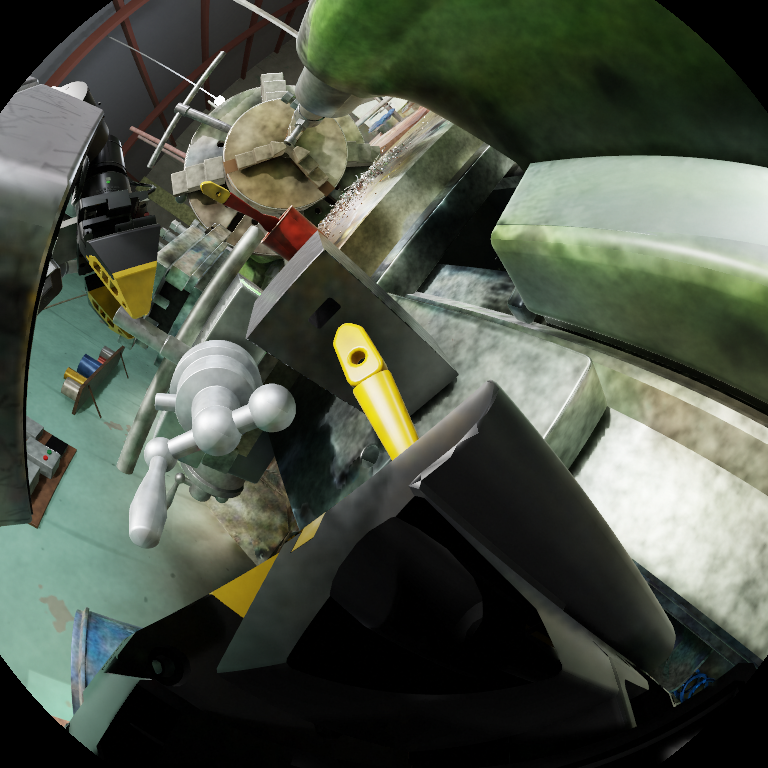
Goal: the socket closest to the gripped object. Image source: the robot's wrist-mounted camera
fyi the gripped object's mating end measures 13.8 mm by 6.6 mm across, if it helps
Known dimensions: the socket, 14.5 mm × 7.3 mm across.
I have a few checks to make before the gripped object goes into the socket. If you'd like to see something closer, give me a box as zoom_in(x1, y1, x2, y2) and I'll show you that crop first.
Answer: zoom_in(280, 260, 470, 450)
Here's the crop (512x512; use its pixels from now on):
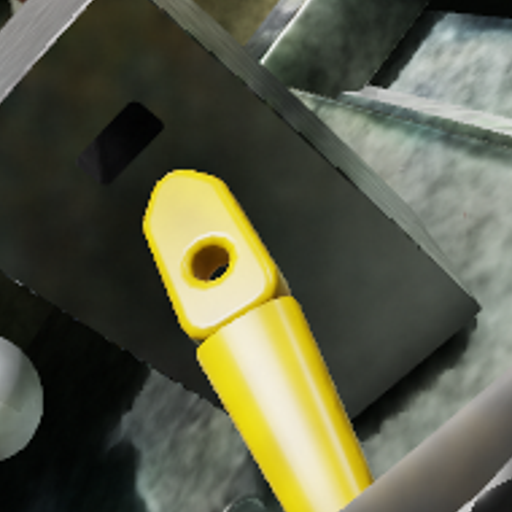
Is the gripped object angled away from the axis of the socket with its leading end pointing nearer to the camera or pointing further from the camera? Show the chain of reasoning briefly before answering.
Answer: Leading end at (175, 184)
50 mm back along its center line: (327, 489)
If it were straight, that would be at (251, 431)
The difference has a component of 96.3 px further from the camera
At about 6.49 px/mm, that's 96.3 / 6.49 = 14.8 mm
Its rear end leans asin(14.8 / 50) = 17° that way, so its leading end points nearer to the camera
Answer: nearer
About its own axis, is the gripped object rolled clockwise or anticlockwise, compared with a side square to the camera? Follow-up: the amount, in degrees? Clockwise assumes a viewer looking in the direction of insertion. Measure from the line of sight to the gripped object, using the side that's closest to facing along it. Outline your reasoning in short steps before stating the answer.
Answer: Across its leading end, its midline runs from (156, 195) to (193, 172)
Square to the camera, that would run from (155, 193) to (194, 174)
So it's rolled about 8° anticlockwise
Answer: anticlockwise, 8 degrees
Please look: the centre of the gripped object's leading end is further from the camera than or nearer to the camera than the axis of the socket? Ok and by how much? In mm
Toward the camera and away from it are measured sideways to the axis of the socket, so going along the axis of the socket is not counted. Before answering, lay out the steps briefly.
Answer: Leading end at (175, 184), socket at (119, 143)
Gap along the axis ≈ 18.5 mm
Pushed straight in, it lands at (158, 130)
Its miss has a component of 3.3 px nearer to the camera
Scale that way ≈ 5.66 px/mm
Offset = 3.3 / 5.66 = 0.6 mm
Answer: nearer, 0.6 mm
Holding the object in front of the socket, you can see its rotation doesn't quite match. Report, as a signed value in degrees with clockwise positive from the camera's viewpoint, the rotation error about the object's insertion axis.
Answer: +16 degrees
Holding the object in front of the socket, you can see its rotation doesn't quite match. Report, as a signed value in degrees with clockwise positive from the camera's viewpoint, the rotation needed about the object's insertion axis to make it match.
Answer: -16 degrees
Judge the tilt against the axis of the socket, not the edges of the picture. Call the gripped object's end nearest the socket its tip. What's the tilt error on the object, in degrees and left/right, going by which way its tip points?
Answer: 8° left
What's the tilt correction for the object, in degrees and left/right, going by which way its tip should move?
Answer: 8° right
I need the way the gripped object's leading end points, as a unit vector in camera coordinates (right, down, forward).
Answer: [-0.40, -0.76, 0.51]
